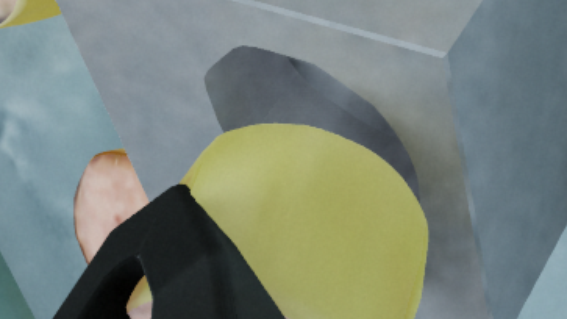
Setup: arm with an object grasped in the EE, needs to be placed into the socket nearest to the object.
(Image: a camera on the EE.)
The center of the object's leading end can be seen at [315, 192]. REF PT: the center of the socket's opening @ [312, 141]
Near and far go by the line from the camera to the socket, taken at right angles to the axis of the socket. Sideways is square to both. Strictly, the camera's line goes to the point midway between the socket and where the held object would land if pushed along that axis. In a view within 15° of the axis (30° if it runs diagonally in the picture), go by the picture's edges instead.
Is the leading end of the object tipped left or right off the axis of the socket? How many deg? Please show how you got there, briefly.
Leading end at [315, 192]
10 mm back along its center line: [296, 246]
If it were straight, that would be at [280, 242]
The difference has a component of 14.8 px right
At about 6.96 px/mm, that's 14.8 / 6.96 = 2.1 mm
Its rear end leans asin(2.1 / 10) = 12° that way, so its leading end points left
So: 12 deg left

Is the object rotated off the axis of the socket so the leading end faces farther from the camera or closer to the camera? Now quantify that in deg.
9 deg farther

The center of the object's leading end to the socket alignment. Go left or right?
left

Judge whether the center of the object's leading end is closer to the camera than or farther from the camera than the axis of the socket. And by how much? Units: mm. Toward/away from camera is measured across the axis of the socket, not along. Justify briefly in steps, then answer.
Leading end at [315, 192], socket at [312, 141]
Gap along the axis ≈ 10.4 mm
Pushed straight in, it lands at [350, 142]
Its miss has a component of 21.0 px closer to the camera
Scale that way ≈ 3.24 px/mm
Offset = 21.0 / 3.24 = 6.5 mm
So: 6.5 mm closer

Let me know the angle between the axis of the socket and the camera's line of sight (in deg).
60

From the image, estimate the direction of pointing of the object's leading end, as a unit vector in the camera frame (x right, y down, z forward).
[0.26, -0.72, 0.65]

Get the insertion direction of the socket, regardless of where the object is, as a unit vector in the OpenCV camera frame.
[0.49, -0.69, 0.54]
